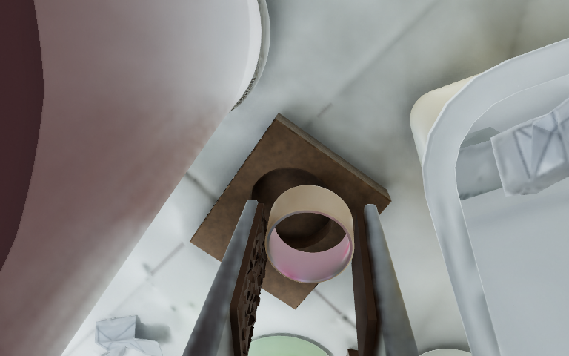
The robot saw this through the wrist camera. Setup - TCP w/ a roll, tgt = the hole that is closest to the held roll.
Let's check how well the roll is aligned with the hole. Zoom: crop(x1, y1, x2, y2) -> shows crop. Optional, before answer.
crop(180, 110, 400, 330)
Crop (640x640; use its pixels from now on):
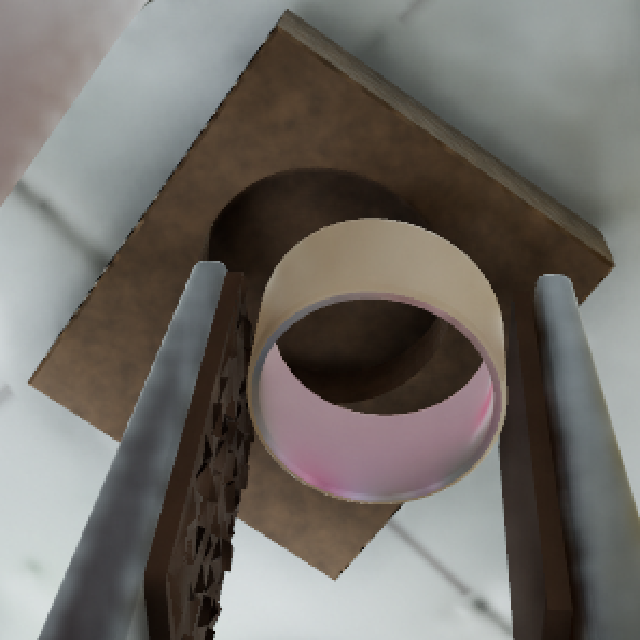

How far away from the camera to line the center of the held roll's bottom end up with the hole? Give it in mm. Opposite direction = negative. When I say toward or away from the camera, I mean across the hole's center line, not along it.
+2.3

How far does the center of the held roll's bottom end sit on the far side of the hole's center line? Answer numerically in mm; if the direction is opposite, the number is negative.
-2.3

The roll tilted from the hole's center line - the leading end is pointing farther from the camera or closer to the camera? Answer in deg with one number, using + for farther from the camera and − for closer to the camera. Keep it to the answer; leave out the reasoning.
-7

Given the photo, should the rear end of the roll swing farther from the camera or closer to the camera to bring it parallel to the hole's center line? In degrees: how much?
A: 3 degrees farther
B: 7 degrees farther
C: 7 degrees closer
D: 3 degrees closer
C

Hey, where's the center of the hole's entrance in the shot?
[324, 289]

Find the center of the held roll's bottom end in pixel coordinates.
[381, 324]

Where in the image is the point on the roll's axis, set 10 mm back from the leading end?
[379, 368]

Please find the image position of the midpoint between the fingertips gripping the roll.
[378, 359]

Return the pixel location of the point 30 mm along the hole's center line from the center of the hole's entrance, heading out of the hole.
[306, 392]

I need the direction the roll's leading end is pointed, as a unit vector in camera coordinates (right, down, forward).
[0.09, -0.44, 0.89]

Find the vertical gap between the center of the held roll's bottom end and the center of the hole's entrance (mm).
14.1

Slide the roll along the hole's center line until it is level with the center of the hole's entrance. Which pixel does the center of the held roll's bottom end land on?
[383, 281]

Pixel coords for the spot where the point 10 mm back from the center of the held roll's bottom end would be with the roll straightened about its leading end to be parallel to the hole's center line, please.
[379, 360]

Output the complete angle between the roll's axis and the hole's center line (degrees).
7
